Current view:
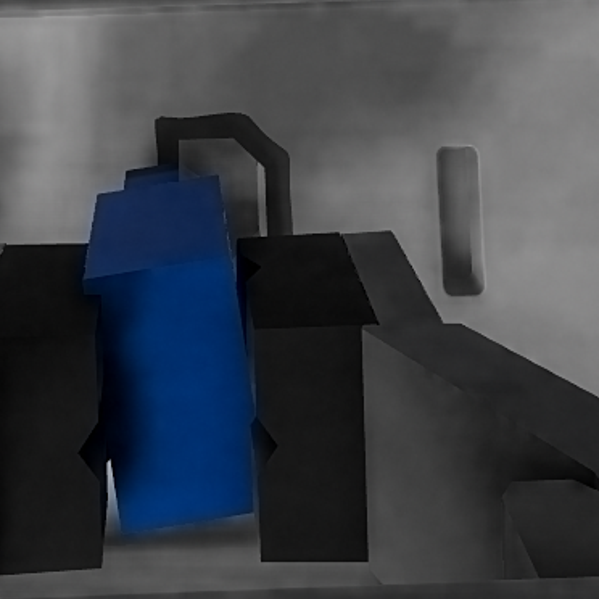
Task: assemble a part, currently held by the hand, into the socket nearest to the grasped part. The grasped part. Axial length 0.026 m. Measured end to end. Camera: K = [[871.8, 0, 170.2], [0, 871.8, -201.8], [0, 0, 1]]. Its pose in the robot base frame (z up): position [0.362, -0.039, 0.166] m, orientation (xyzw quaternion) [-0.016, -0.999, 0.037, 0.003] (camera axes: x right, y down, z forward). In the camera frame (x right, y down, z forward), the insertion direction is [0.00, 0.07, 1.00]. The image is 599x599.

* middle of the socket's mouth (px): (224, 221)
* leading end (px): (173, 238)
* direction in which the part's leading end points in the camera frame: [-0.01, 0.01, 1.00]
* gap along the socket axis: 0.31 cm
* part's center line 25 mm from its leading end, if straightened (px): (175, 367)
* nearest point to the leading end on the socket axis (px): (225, 233)
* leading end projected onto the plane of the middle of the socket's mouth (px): (172, 226)
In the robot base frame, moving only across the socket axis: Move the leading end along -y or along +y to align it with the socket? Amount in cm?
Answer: -y, 0.04 cm
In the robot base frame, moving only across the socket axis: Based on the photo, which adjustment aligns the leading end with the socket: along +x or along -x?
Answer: -x
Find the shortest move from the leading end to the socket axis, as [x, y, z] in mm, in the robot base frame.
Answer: [-5.9, -0.4, 0.0]
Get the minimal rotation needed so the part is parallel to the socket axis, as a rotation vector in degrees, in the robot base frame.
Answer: [4, 0, 0]
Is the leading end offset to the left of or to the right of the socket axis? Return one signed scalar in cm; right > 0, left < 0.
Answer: -0.59
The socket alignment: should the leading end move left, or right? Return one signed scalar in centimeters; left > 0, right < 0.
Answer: -0.59
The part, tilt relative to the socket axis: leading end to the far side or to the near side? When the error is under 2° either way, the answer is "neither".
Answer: near side
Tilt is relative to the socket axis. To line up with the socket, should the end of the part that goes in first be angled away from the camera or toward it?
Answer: away
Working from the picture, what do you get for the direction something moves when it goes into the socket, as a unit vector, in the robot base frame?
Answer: [0.00, 0.00, -1.00]
